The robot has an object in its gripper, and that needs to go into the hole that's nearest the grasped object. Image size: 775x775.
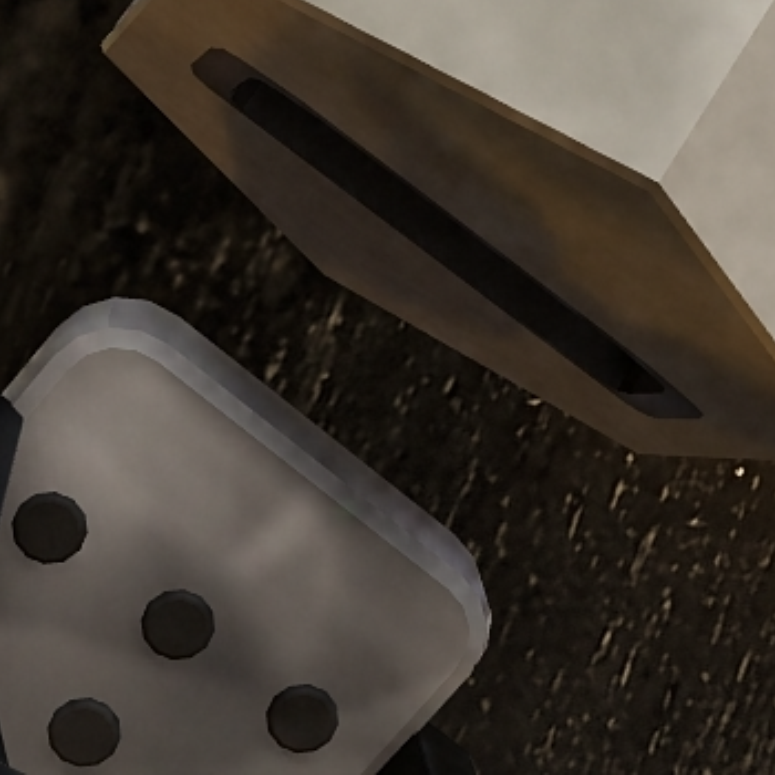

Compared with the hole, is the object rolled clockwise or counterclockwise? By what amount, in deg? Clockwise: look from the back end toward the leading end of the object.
Counterclockwise, 1°
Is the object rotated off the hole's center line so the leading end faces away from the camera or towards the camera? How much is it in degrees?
Towards, 21°
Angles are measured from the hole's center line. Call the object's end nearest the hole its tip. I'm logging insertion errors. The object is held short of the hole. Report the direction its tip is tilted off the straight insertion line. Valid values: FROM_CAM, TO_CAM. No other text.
TO_CAM
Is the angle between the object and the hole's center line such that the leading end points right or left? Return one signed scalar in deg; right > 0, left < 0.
7
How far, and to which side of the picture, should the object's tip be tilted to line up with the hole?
7° to the left
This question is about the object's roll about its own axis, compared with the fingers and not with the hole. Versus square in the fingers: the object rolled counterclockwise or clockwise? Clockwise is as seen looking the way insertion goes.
Counterclockwise
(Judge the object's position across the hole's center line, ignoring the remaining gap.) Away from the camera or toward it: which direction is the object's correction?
Away from the camera.
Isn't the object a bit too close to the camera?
Yes
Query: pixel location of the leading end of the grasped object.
(320,438)
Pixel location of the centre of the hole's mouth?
(449,242)
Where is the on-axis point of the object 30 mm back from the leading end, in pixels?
(89,703)
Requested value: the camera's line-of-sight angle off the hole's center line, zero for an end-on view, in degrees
74°
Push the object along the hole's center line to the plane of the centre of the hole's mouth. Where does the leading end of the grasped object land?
(452,237)
